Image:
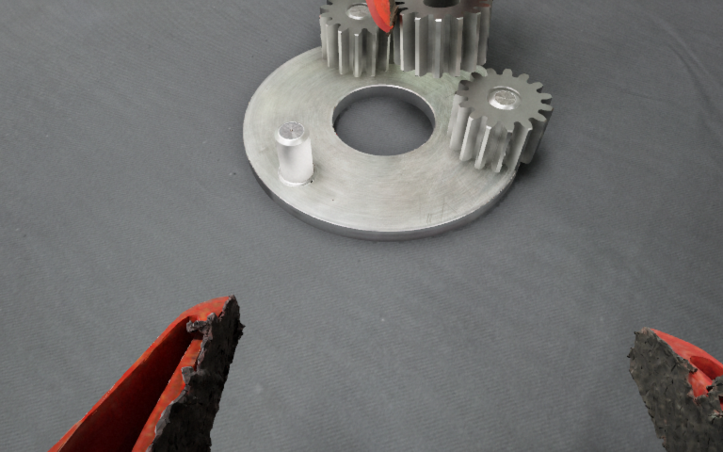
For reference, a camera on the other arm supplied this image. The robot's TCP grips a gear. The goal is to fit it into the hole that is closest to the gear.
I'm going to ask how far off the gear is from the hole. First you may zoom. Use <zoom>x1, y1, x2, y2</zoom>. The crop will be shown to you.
<zoom>260, 0, 640, 380</zoom>
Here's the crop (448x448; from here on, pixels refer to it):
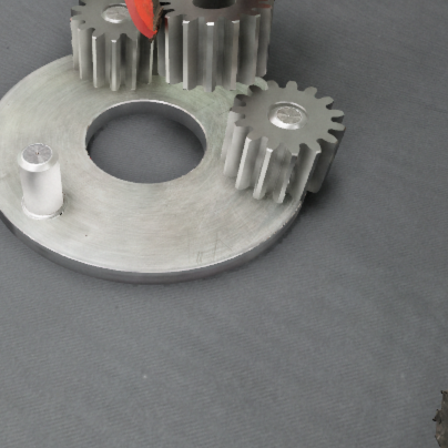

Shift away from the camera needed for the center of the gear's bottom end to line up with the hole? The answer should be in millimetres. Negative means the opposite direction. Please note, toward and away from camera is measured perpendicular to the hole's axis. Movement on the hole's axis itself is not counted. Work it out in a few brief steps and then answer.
Lower end at [212, 67], hole at [145, 139]
Gap along the axis ≈ 27.2 mm
Pushed straight in, it lands at [203, 122]
Its miss has a component of 21.4 px away from the camera
Scale that way ≈ 1.58 px/mm
Offset = 21.4 / 1.58 = 13.5 mm
So: -13.5

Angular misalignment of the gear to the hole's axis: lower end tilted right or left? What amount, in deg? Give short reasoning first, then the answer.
Lower end at [212, 67]
20 mm back along its center line: [213, 15]
If it were straight, that would be at [219, 20]
The difference has a component of 5.6 px left
At about 2.74 px/mm, that's 5.6 / 2.74 = 2.0 mm
Its tail end leans asin(2.0 / 20) = 6° that way, so its lower end points right
So: 6° right

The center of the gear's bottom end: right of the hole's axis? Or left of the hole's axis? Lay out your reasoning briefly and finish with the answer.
Lower end at [212, 67], hole at [145, 139]
Gap along the axis ≈ 27.2 mm
Pushed straight in, it lands at [203, 122]
Its miss has a component of 56.2 px right
Scale that way ≈ 2.37 px/mm
Offset = 56.2 / 2.37 = 23.7 mm
So: Right

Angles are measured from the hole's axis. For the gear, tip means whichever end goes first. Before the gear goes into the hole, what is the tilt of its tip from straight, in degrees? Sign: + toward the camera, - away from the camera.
+11°

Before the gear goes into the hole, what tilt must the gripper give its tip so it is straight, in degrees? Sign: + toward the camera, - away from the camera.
-11°

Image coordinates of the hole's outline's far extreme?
[151, 100]

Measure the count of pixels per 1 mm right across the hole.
2.4

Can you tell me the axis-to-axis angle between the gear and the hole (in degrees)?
12
